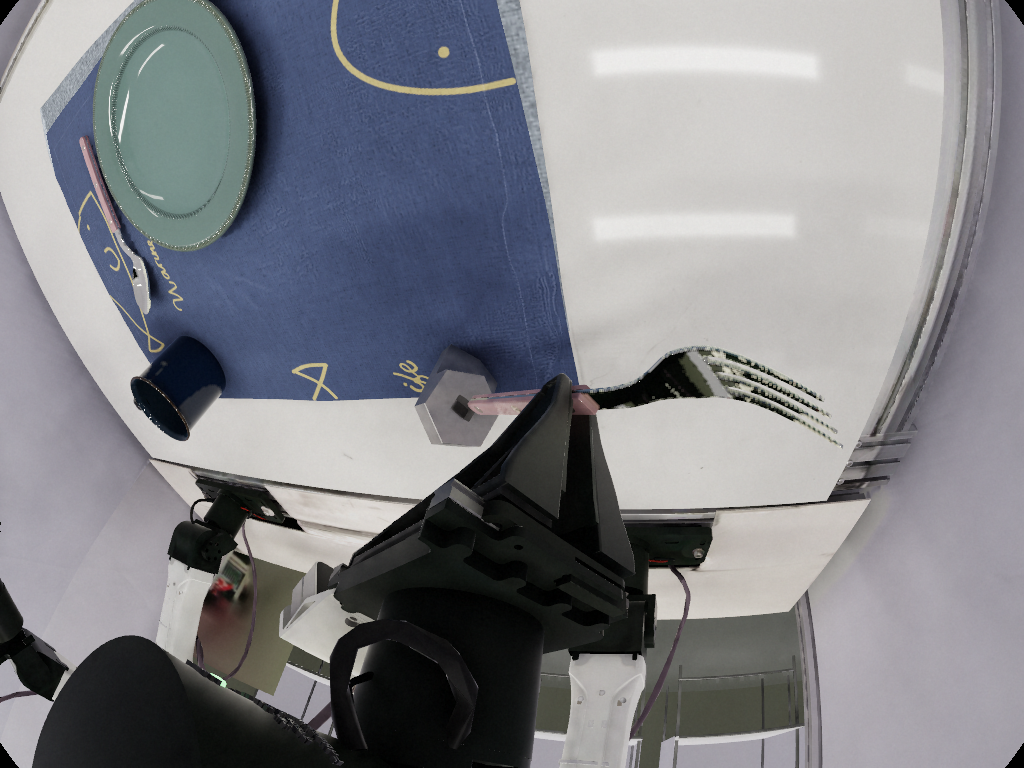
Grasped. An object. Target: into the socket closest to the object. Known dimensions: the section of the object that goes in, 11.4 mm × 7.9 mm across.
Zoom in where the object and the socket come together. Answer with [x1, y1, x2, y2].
[420, 370, 520, 470]
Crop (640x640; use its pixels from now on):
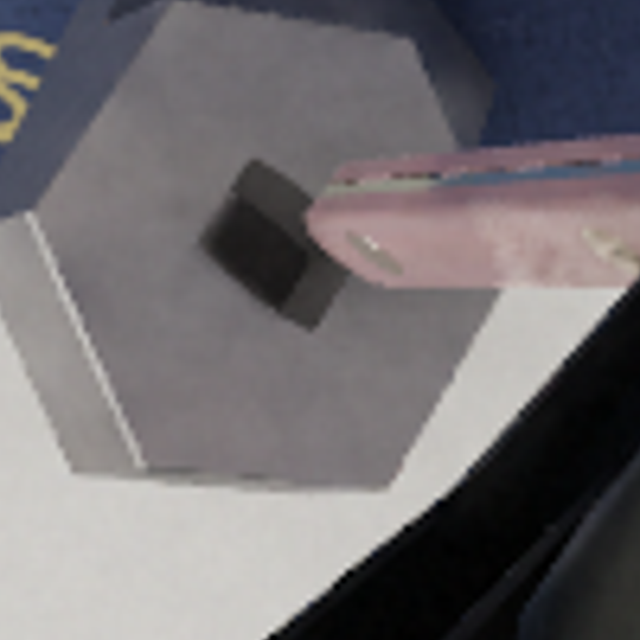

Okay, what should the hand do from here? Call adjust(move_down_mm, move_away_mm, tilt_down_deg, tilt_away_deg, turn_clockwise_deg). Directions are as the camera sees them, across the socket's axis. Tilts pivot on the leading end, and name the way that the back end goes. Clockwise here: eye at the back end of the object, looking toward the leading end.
adjust(0.4, -0.6, -4, 5, -2)

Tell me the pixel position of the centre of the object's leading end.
(348, 225)

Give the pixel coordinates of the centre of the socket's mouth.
(282, 244)

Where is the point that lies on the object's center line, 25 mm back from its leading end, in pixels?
(458, 220)

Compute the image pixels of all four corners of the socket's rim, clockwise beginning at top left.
(254, 150), (368, 242), (310, 339), (192, 247)

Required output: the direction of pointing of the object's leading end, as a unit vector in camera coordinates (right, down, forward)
[-0.48, 0.06, 0.88]

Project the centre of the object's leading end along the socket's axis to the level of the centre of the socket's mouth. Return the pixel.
(286, 240)
